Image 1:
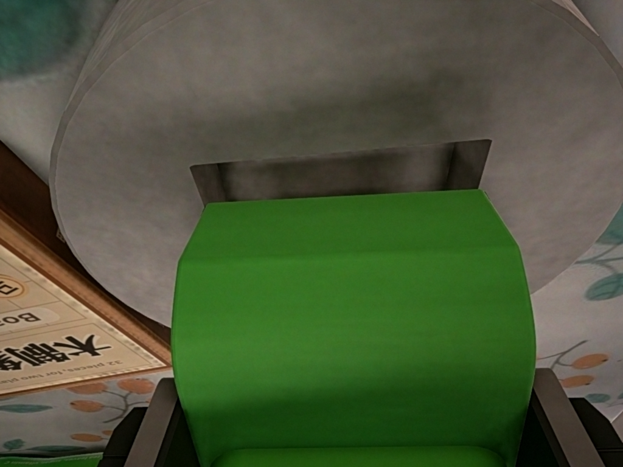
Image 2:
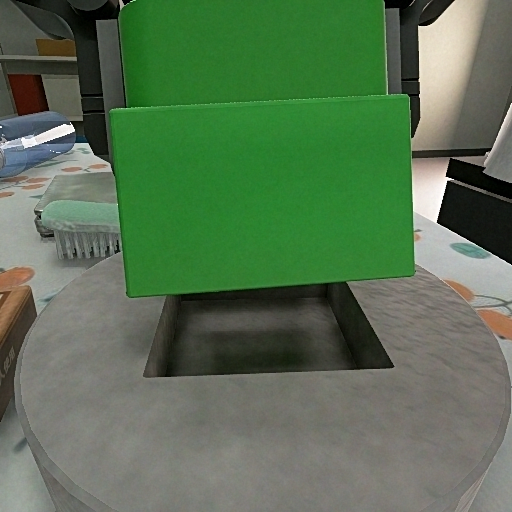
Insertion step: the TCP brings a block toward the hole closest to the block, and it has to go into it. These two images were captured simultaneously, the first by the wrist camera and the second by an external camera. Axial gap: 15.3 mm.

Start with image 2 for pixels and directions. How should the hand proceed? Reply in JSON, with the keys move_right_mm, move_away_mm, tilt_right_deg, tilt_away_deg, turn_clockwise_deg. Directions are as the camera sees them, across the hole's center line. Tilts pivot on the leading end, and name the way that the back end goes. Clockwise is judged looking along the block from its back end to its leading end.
{"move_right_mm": -0.3, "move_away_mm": 6.2, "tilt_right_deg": 5, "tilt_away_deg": -22, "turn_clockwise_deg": 0}
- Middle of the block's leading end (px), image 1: [347, 306]
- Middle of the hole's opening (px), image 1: [342, 243]
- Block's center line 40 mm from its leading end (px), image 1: [353, 443]
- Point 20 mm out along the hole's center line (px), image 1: [350, 310]
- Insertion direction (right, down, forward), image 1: [-0.05, -0.79, 0.62]
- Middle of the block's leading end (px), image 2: [263, 269]
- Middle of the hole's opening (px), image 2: [261, 300]
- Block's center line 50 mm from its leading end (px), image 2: [251, 98]
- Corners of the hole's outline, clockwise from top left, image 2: [177, 258], [331, 255], [395, 368], [142, 377]
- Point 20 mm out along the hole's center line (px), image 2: [262, 246]
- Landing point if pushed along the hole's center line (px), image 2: [262, 311]
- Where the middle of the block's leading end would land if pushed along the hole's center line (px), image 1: [342, 257]
